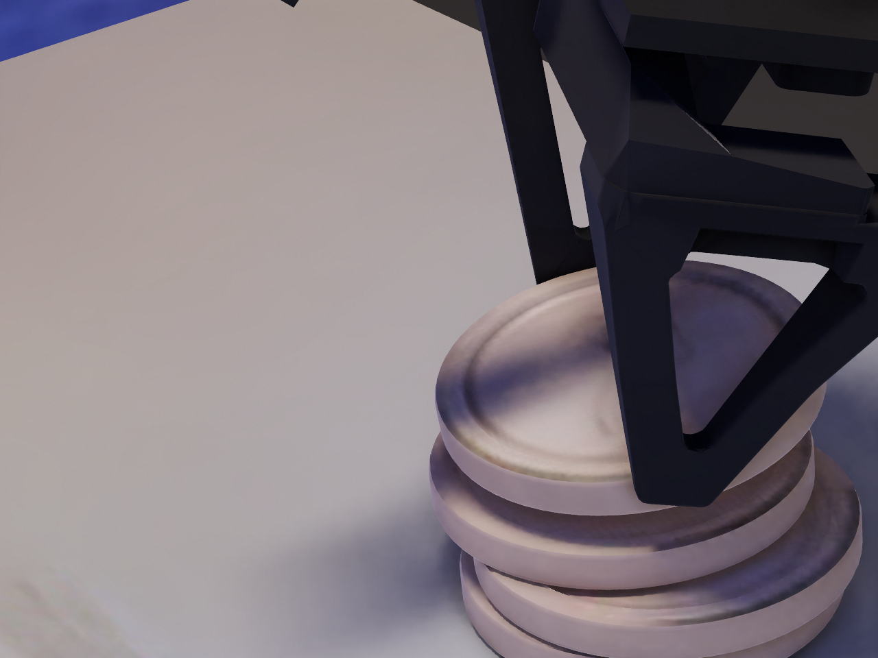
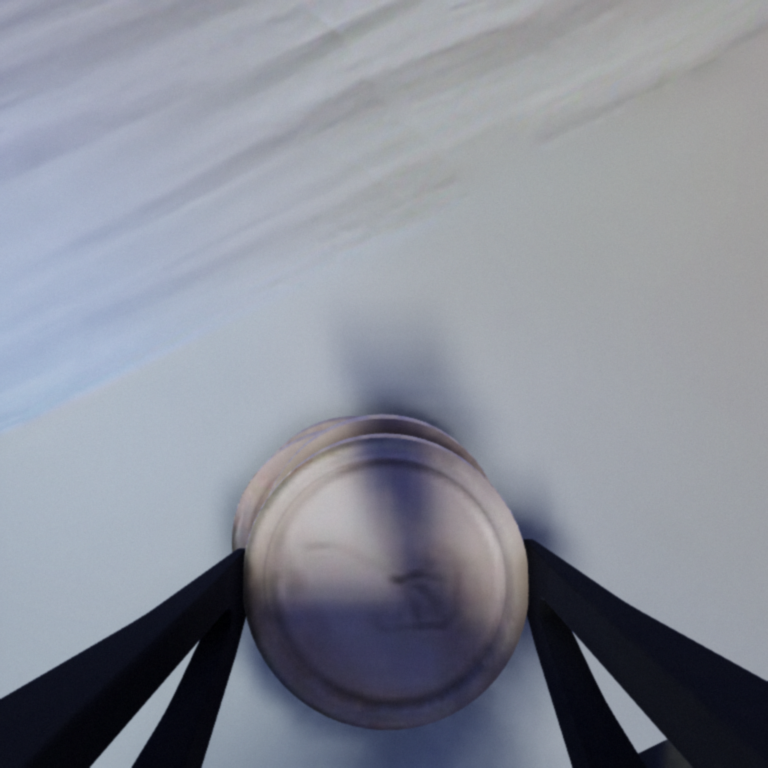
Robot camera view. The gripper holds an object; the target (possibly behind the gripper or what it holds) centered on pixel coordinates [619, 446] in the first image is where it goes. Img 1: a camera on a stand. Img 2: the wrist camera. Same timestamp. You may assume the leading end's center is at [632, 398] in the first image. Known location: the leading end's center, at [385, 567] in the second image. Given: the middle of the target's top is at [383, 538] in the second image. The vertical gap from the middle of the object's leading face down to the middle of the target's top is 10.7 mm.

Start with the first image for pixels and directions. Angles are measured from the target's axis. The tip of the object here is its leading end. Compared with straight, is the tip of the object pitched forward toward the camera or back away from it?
The tip is pitched back away from the camera.
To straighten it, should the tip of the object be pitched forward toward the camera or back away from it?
The tip should be pitched forward toward the camera.
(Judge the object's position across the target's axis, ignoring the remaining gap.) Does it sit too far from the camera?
Yes.
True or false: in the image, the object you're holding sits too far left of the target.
False
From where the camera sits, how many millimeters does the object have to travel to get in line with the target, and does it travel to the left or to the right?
3 mm, to the left
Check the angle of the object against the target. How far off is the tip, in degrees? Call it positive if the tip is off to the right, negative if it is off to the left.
+4°
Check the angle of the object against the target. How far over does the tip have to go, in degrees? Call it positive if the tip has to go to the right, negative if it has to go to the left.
-4°
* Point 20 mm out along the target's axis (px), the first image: [612, 362]
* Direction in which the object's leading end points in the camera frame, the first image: [0.17, 0.83, 0.53]
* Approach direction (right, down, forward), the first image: [0.10, 0.87, 0.48]
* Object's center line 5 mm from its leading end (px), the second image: [384, 575]
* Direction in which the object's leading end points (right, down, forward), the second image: [0.02, 0.04, 1.00]
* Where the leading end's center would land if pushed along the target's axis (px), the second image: [383, 549]
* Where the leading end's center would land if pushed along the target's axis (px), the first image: [635, 443]
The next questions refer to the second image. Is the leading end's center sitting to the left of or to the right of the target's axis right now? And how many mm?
0 mm
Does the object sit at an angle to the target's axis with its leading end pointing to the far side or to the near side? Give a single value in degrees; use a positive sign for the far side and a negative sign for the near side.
5
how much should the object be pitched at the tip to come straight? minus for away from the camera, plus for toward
+5°
